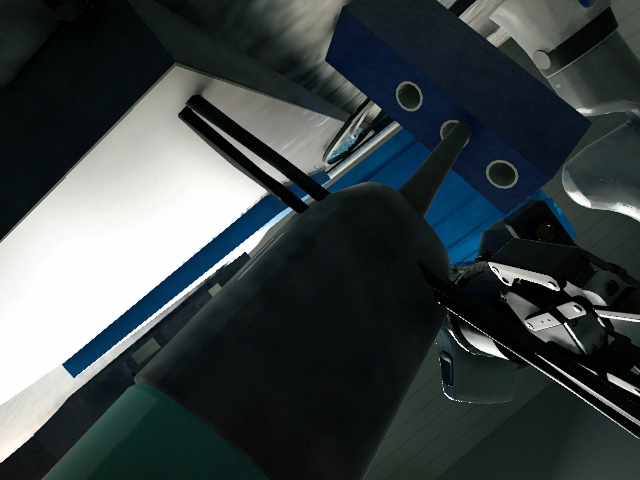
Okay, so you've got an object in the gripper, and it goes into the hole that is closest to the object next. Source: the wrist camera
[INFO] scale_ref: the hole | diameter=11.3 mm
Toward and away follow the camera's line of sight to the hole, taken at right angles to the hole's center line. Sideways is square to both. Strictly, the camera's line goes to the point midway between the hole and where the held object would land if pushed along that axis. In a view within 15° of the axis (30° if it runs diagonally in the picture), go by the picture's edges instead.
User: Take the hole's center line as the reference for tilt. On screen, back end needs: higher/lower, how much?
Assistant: Higher, 7°
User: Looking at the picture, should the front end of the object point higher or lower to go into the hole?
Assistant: lower
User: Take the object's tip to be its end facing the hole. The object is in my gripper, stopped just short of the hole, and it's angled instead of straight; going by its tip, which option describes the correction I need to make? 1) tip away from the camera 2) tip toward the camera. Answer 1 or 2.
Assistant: 2
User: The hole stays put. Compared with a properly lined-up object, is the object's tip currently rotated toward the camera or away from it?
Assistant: The tip is rotated 3° away from the camera.
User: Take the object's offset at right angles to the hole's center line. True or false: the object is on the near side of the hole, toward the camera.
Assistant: True
